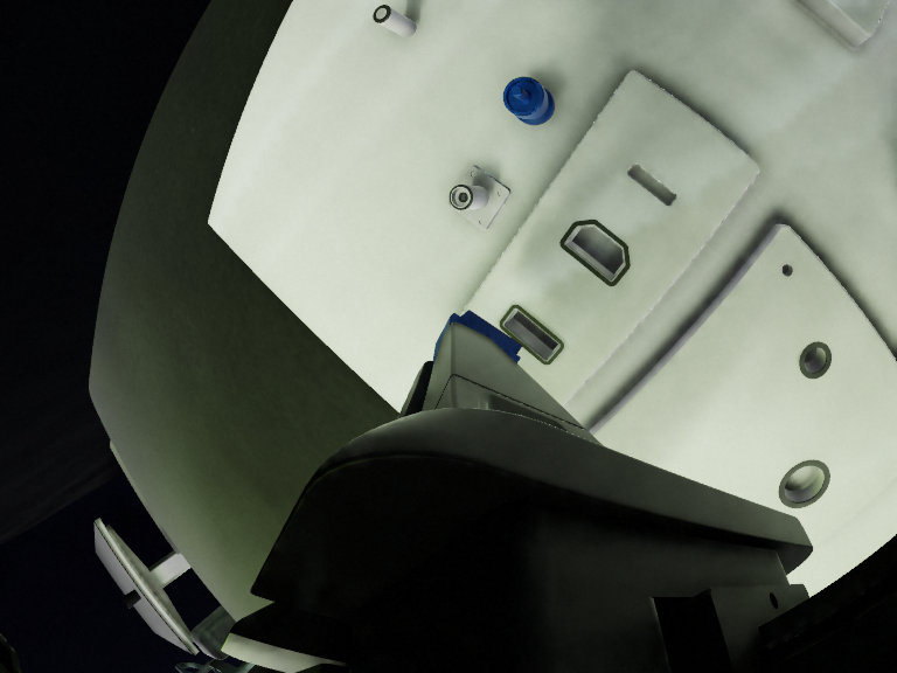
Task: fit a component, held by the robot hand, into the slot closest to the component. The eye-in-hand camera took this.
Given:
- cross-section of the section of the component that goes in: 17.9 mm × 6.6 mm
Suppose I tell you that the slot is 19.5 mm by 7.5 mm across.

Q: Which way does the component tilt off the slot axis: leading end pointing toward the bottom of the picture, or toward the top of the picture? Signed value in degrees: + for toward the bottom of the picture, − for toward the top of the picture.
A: -3

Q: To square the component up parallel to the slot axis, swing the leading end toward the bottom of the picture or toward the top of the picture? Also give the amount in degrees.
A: 3 degrees down

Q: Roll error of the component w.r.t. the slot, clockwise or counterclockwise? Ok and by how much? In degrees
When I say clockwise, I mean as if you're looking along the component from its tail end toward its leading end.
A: 5 degrees counterclockwise

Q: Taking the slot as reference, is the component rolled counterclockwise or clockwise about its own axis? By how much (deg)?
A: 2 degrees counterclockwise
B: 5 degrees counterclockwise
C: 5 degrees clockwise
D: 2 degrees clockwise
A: B

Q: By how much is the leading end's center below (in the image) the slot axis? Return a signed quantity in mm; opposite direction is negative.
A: -7.7

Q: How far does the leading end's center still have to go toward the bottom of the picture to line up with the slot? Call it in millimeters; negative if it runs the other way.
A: 7.7

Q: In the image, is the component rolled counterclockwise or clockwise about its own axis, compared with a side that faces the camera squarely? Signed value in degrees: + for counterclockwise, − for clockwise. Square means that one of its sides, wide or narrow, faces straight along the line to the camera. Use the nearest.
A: 10

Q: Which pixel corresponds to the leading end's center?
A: (490, 336)

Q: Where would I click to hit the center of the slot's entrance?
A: (531, 335)

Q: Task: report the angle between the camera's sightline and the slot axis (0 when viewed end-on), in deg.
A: 23

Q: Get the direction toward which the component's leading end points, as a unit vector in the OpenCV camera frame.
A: [0.40, -0.34, 0.85]

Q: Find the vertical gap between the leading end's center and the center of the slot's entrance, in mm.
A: 29.1

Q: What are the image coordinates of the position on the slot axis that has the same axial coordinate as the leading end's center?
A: (504, 364)
